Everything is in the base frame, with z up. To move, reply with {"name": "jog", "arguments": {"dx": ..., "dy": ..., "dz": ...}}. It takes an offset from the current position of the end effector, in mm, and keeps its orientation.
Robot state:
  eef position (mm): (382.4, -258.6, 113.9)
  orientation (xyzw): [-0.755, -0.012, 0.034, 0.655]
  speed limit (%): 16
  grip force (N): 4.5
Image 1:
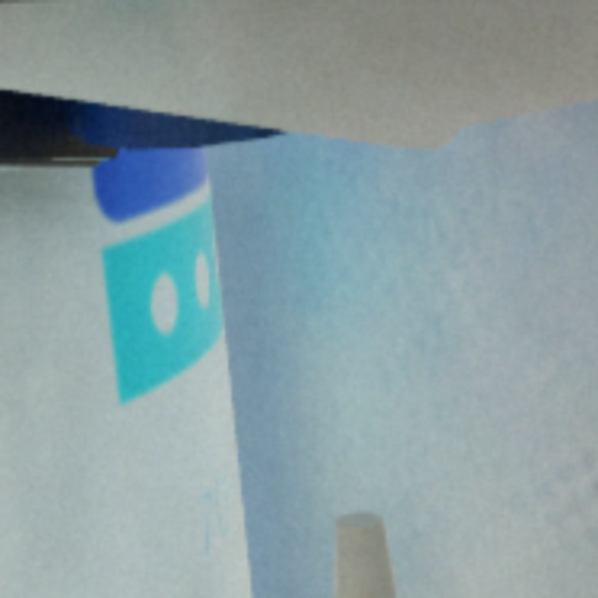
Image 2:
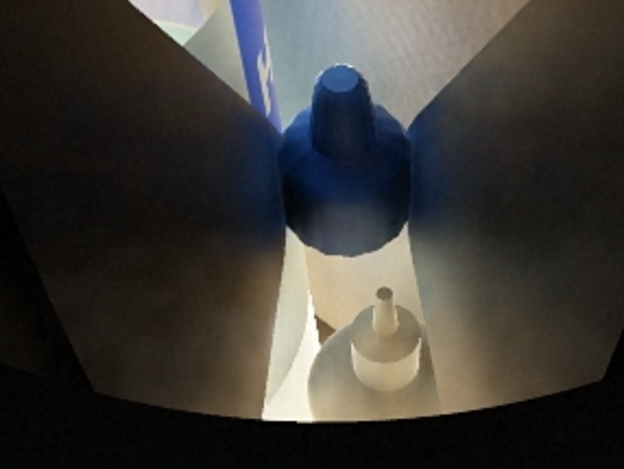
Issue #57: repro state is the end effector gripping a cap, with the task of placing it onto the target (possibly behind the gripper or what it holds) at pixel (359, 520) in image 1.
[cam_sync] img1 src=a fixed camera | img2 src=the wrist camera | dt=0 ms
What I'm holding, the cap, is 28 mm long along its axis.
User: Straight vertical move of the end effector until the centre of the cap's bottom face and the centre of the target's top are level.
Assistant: {"name": "jog", "arguments": {"dx": 0.0, "dy": 0.0, "dz": -26.7}}
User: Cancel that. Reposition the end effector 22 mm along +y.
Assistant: {"name": "jog", "arguments": {"dx": 0.0, "dy": 22.0, "dz": 0.0}}
